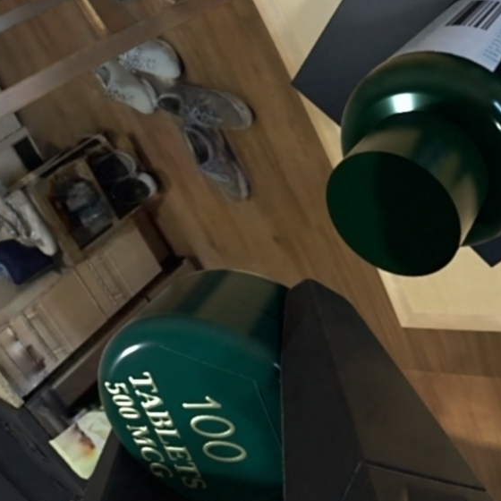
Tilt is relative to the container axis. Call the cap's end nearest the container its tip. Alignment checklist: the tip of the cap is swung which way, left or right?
left
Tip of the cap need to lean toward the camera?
Yes
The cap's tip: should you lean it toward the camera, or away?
toward
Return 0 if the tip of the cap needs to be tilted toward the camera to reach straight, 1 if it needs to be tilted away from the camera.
0
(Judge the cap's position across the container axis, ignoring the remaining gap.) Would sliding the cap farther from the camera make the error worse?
Yes
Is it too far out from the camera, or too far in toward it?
Too far out from the camera, 9 mm.
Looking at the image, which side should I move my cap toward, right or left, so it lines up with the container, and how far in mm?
Right, 4 mm
